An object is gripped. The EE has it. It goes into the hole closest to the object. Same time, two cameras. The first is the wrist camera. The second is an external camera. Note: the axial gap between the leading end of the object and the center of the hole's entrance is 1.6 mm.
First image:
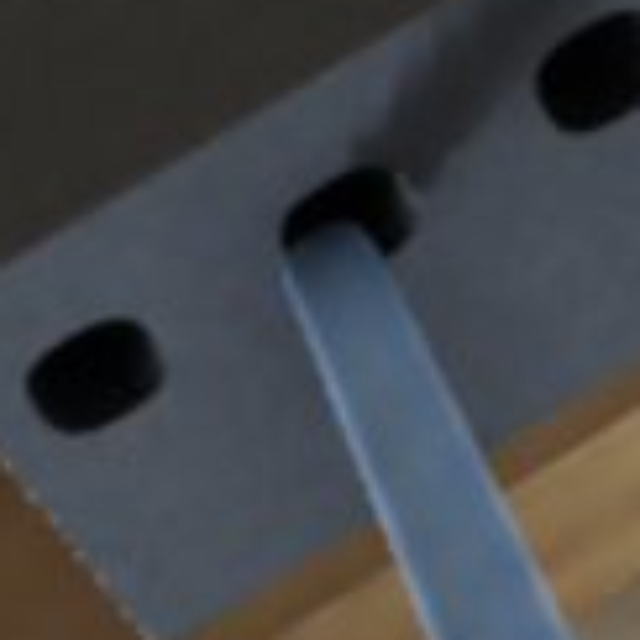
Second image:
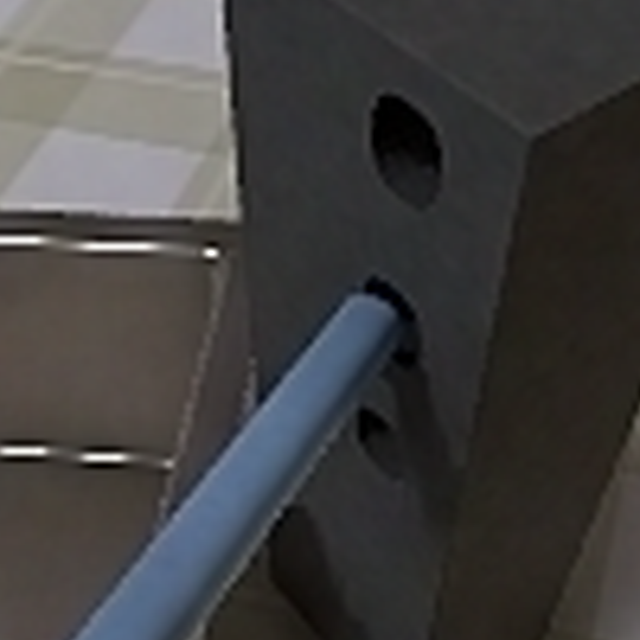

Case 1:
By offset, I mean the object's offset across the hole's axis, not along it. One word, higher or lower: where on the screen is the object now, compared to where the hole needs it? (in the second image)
higher

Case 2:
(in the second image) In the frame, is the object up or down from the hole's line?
It's up from the line in the frame.
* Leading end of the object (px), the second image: [377, 316]
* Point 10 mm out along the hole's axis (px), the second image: [291, 381]

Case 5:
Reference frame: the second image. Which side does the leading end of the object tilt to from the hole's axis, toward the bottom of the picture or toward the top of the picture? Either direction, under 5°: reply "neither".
Up

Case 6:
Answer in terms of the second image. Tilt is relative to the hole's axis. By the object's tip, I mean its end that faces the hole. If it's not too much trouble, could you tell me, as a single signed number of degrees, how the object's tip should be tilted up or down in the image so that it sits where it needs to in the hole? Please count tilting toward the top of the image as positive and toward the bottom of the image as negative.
-17°
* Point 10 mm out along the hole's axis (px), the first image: [426, 361]
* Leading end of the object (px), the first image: [331, 263]

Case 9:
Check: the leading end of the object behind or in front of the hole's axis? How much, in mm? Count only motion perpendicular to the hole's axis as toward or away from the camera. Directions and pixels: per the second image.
In front, 1.5 mm

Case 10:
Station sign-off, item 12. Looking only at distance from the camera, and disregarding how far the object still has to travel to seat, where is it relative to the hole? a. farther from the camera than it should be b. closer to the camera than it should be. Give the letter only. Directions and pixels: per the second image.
b
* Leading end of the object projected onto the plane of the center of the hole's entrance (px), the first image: [319, 242]

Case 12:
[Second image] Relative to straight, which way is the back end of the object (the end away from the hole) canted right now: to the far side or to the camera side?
Camera side

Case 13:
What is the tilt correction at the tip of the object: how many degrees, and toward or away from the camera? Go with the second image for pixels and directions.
16° toward the camera
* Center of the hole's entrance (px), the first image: [349, 225]
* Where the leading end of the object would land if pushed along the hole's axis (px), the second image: [393, 307]
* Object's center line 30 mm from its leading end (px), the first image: [452, 535]
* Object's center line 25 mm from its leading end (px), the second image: [206, 544]
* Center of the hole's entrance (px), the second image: [391, 323]

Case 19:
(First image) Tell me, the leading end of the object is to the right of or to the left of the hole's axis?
Left
